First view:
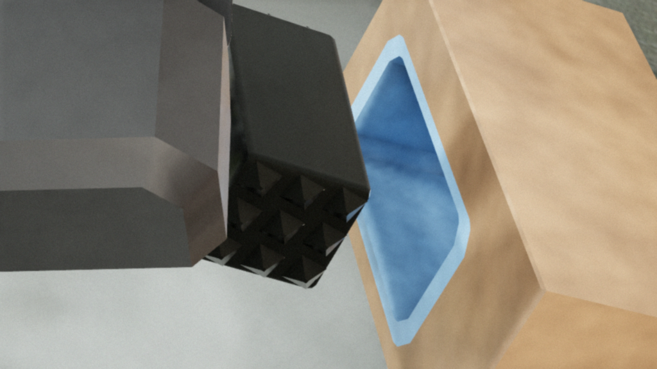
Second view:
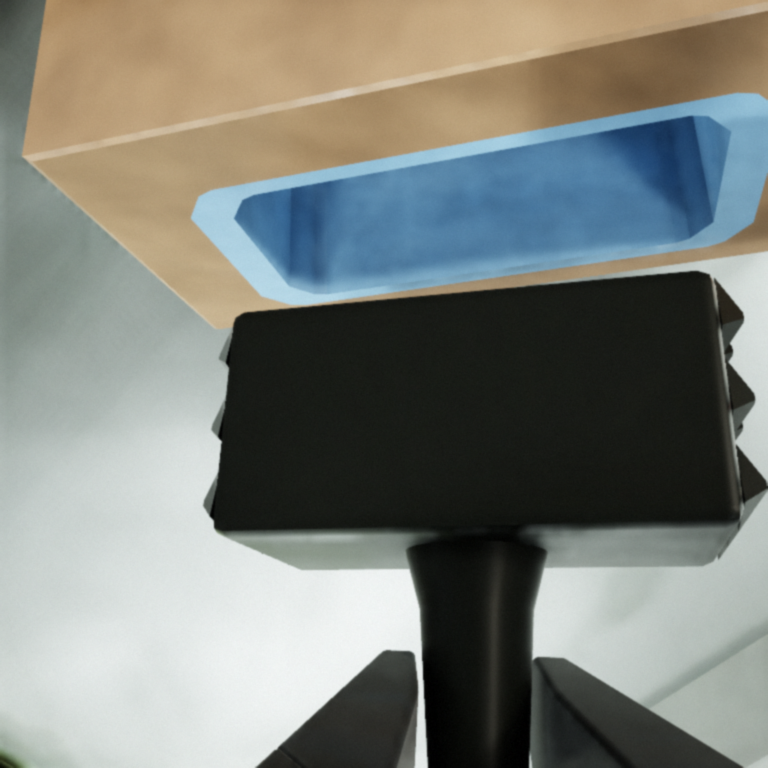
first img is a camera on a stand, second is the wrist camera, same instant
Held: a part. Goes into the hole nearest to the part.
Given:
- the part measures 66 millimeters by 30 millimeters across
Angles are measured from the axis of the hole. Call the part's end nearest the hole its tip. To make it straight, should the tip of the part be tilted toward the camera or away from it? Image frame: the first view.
The tip should be tilted 2° away from the camera.

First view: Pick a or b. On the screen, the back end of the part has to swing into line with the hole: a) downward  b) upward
a

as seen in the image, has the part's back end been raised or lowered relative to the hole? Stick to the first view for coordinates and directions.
it's been raised.

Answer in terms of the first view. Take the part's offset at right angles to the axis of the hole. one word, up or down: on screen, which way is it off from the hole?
up

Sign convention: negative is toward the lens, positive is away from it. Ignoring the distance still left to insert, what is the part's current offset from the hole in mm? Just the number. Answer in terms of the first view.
1.1
